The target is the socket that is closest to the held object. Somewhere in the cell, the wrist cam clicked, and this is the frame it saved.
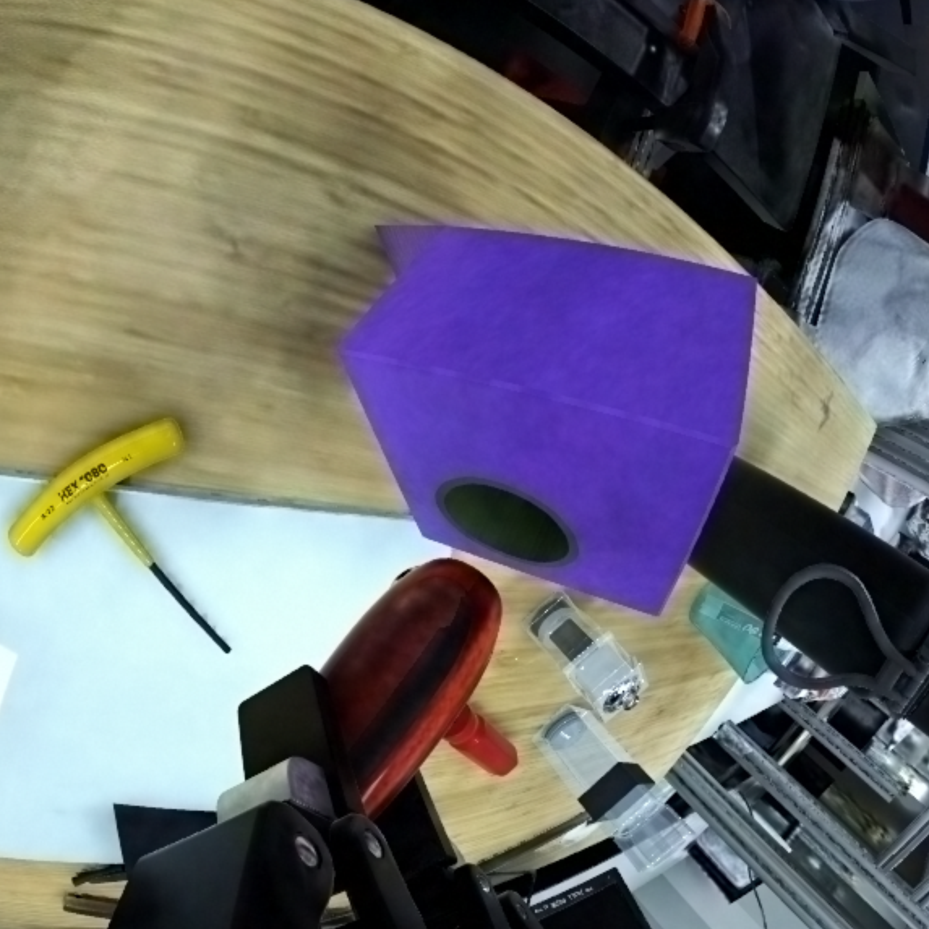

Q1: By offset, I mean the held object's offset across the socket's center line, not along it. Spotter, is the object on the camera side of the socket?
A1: No

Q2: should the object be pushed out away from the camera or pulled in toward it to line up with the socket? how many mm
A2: pulled in toward the camera, 6.2 mm

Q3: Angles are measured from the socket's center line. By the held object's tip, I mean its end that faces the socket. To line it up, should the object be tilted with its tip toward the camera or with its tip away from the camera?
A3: Tilt it 6° with its tip toward the camera.

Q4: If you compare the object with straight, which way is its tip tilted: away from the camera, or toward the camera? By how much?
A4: Away from the camera, 6 degrees

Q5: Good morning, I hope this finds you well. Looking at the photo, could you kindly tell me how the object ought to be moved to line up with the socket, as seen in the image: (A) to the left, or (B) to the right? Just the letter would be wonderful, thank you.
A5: B

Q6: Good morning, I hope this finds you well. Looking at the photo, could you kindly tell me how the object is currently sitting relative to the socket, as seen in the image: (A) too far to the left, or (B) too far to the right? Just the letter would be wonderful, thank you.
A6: A

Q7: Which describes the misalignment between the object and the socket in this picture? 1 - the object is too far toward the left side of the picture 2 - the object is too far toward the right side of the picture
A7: 1

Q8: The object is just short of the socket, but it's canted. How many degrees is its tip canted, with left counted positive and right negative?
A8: -9°

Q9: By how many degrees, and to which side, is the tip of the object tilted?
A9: 9° to the right
